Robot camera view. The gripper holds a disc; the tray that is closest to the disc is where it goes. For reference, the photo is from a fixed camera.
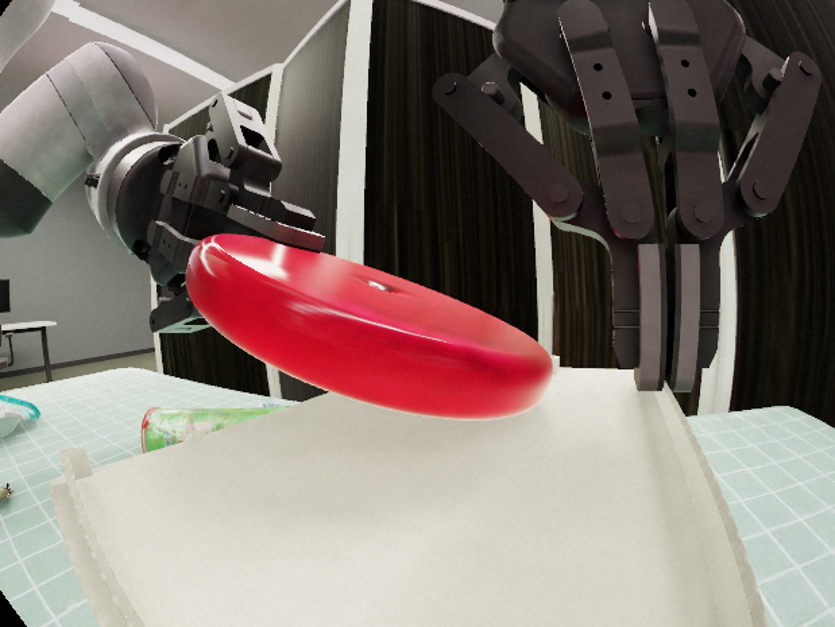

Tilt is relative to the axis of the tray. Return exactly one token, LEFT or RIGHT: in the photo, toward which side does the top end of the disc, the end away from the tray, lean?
RIGHT

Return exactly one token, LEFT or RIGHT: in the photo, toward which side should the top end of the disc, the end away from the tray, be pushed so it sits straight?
LEFT

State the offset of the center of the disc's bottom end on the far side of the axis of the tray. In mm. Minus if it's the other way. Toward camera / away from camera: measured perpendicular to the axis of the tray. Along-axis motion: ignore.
24

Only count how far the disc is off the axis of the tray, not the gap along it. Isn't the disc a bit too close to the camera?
No

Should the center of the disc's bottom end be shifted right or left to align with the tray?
right

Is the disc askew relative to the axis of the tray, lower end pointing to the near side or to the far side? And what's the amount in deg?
far side, 6.3°
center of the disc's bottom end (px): (367, 327)
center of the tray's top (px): (457, 434)
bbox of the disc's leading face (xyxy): [186, 270, 536, 425]
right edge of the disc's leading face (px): (525, 378)
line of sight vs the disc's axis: 76.3°
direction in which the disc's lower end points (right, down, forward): [-0.34, 0.93, 0.12]
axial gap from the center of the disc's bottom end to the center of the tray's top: 21 mm
